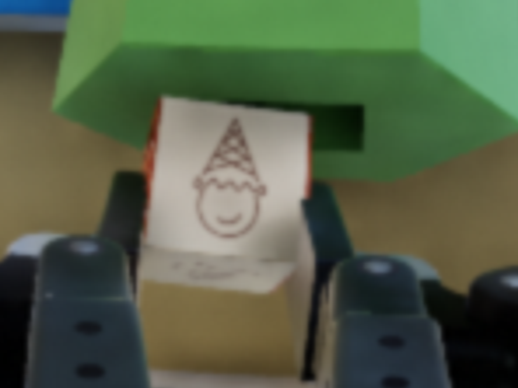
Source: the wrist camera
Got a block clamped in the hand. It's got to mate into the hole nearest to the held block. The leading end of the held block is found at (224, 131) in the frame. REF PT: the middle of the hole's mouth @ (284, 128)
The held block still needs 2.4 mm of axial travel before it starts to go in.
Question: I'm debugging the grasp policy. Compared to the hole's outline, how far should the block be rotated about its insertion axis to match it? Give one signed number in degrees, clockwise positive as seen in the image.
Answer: -15°
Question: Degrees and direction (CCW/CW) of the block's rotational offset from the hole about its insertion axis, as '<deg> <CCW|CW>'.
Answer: 15 CW
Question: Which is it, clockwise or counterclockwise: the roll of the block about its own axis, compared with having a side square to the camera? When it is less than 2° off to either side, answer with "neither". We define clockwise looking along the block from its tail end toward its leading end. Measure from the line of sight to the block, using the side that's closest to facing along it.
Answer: clockwise
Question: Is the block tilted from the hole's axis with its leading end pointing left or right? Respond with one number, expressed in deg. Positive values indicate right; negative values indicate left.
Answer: -1
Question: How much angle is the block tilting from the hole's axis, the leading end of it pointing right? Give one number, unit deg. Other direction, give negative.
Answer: -1
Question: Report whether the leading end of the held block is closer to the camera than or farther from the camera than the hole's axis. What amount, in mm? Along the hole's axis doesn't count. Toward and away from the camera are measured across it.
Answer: Hard to tell from this view: probably between 11.0 mm closer and 1.0 mm closer. I'd look again from closer, or from another side.
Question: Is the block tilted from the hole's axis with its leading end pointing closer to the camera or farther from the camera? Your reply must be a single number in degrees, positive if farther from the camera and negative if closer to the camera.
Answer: 4
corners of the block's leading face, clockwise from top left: (158, 94), (313, 113), (280, 163), (145, 146)
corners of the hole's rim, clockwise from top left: (194, 98), (364, 104), (362, 151), (216, 146)
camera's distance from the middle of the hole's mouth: 18.7 cm
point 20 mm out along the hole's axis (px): (276, 229)
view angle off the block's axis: 69°
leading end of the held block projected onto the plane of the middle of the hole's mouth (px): (225, 120)
